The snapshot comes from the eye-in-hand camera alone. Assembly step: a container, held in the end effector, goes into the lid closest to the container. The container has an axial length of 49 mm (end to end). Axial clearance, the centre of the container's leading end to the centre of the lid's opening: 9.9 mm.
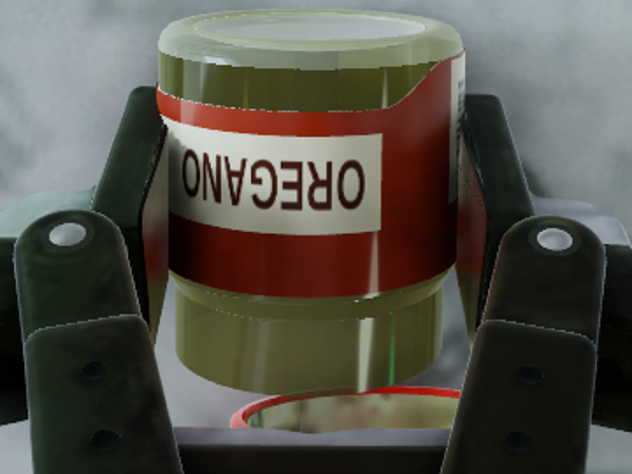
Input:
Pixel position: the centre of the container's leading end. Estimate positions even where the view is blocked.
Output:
(309, 340)

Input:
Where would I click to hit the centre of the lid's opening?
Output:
(380, 413)

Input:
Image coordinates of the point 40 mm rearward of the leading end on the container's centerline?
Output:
(310, 80)

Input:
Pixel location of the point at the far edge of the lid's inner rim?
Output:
(376, 386)

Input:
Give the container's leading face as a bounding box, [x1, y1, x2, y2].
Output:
[175, 294, 441, 398]

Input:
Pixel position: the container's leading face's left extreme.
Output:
(176, 341)

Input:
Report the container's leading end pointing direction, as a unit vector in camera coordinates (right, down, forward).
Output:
[-0.01, 0.99, 0.14]

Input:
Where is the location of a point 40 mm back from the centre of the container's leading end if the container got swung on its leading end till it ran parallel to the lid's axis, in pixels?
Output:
(308, 76)

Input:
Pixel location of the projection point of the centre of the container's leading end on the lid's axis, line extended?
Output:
(379, 344)

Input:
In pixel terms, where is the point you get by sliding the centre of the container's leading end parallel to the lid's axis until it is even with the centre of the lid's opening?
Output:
(309, 407)

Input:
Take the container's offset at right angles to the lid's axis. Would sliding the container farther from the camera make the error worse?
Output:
Yes

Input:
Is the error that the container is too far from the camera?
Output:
Yes

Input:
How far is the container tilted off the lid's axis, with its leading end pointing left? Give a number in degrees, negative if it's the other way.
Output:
1

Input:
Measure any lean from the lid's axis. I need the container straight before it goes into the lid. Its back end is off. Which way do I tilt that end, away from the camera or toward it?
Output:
Away from the camera.

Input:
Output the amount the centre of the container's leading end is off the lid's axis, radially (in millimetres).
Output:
12 mm
